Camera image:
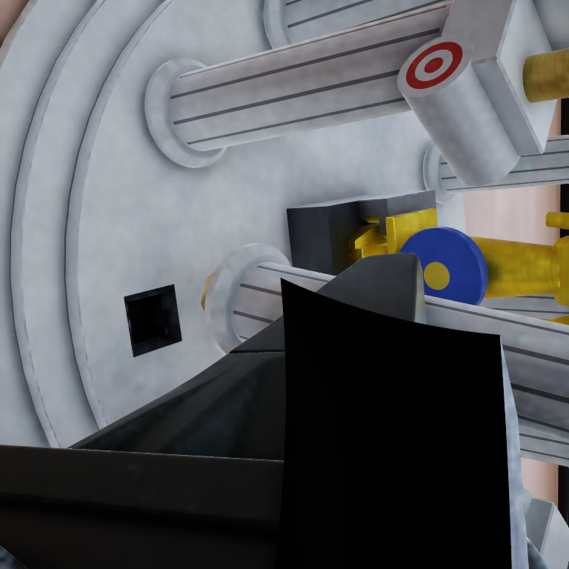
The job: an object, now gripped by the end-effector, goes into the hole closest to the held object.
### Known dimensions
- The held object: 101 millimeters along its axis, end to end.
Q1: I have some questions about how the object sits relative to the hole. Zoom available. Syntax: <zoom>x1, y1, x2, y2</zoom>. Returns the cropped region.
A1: <zoom>90, 180, 350, 440</zoom>
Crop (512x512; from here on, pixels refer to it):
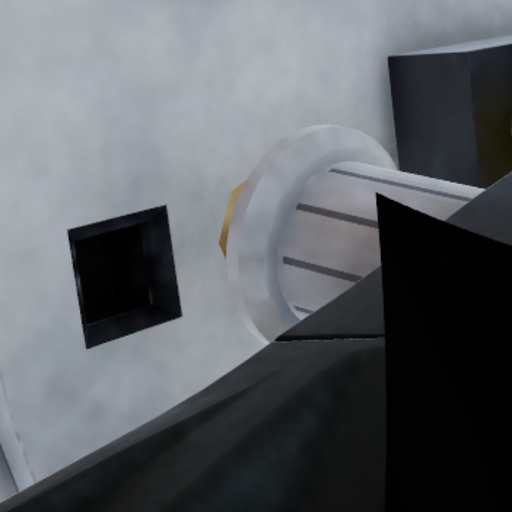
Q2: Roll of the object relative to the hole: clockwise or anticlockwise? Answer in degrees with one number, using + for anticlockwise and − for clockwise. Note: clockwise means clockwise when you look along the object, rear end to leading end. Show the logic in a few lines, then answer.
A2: Across its leading end, its midline runs from [237, 254] to [253, 189]
Matched to the hole, that would run from [247, 253] to [243, 189]
So it's rolled about 22° clockwise
So: -22
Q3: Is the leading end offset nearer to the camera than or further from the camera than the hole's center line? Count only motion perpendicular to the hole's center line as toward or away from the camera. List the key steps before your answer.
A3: Leading end at [245, 221], hole at [127, 275]
Gap along the axis ≈ 14.8 mm
Pushed straight in, it lands at [171, 216]
Its miss has a component of 36.7 px further from the camera
Scale that way ≈ 6.24 px/mm
Offset = 36.7 / 6.24 = 5.9 mm
So: Further
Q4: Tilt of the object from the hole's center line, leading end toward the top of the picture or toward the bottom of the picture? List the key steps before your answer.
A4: Leading end at [245, 221]
20 mm back along its center line: [359, 250]
If it were straight, that would be at [363, 230]
The difference has a component of 20.5 px toward the bottom of the picture
At about 8.88 px/mm, that's 20.5 / 8.88 = 2.3 mm
Its rear end leans asin(2.3 / 20) = 7° that way, so its leading end points toward the top of the picture
So: Up
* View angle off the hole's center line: 36°
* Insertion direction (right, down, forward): [-0.74, -0.04, 0.67]
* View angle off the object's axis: 41°
